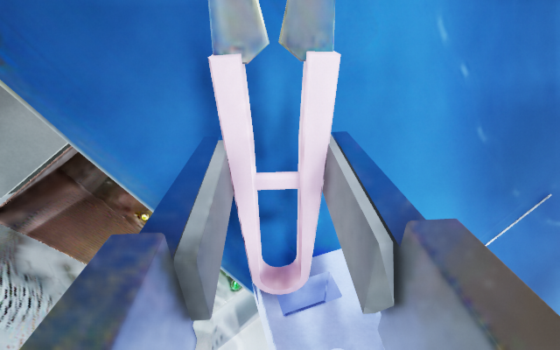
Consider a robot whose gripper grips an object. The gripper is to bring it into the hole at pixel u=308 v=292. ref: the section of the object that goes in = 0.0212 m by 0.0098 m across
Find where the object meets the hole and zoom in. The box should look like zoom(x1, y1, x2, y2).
zoom(110, 20, 440, 350)
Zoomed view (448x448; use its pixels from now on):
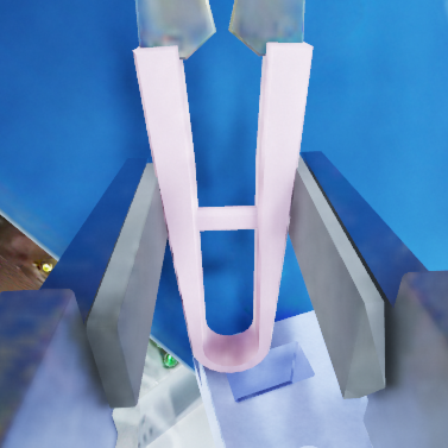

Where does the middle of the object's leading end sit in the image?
(230, 357)

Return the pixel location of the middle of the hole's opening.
(268, 369)

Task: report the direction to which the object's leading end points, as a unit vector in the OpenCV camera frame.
[0.02, 0.87, 0.50]

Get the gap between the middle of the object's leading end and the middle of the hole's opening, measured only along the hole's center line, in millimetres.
2.4

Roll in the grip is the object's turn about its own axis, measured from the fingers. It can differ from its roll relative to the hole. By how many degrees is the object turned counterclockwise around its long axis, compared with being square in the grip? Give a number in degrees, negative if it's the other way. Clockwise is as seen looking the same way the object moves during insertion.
-1

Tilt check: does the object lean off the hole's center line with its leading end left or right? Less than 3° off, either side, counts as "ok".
ok

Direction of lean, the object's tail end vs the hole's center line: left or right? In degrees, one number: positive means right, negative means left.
0

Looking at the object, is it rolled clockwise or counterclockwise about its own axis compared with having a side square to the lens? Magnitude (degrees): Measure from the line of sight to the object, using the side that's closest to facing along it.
1° counterclockwise

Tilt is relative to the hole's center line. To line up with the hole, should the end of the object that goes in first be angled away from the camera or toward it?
away

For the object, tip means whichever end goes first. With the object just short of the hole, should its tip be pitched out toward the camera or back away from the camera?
Back away from the camera

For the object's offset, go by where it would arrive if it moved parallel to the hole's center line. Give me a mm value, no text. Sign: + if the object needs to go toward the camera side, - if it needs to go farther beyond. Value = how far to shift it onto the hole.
1.6

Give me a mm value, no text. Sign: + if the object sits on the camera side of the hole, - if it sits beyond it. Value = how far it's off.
-1.6

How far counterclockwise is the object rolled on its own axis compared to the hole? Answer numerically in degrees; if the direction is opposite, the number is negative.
-16

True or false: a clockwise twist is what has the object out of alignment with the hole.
True
